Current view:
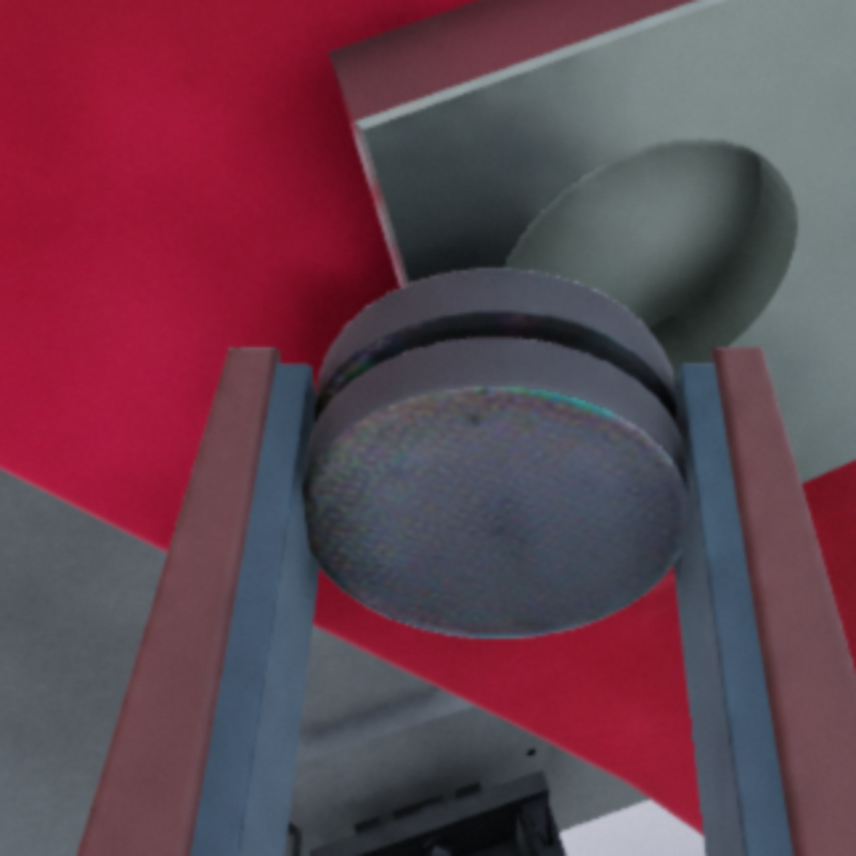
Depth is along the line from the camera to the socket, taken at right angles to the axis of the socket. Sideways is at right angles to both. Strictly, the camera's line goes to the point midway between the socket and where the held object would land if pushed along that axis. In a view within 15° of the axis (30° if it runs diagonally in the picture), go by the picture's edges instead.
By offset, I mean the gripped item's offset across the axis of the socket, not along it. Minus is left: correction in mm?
19 mm
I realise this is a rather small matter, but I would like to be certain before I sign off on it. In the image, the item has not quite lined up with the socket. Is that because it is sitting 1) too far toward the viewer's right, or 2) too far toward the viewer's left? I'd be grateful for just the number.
2
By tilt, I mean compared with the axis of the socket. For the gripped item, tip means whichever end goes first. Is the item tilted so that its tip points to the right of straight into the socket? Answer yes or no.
yes
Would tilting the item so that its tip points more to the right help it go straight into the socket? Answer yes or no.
no
